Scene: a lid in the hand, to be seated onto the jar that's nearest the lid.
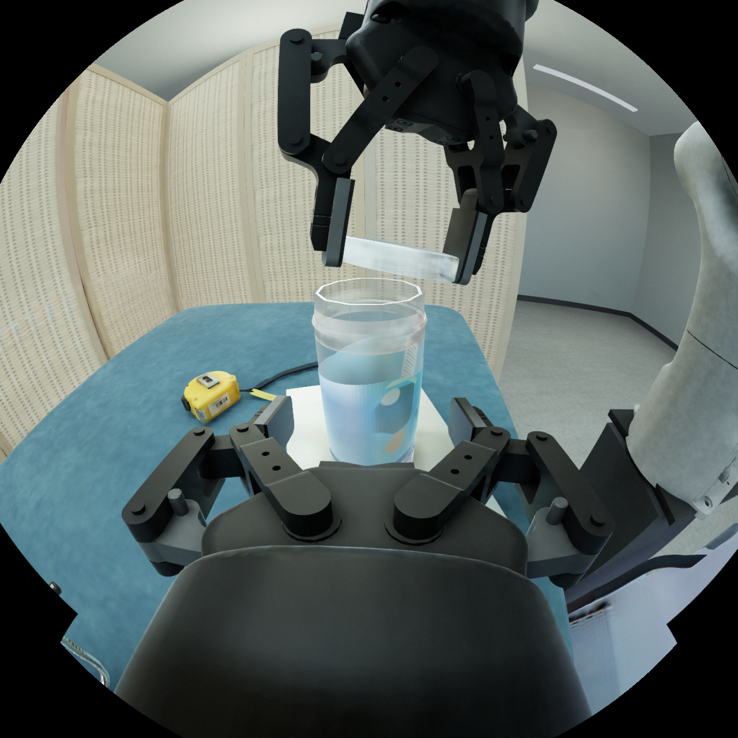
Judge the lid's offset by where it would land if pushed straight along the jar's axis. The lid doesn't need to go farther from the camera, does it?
No, it doesn't.
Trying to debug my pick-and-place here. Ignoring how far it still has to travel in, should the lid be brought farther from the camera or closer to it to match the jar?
Closer
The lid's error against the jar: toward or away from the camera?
Away
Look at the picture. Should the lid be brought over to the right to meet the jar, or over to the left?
left
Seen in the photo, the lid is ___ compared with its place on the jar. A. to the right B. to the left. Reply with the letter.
A
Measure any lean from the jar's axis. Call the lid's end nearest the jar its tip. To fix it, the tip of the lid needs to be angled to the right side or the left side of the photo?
It needs to be angled to the right side.
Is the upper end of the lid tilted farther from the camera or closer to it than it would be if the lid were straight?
farther
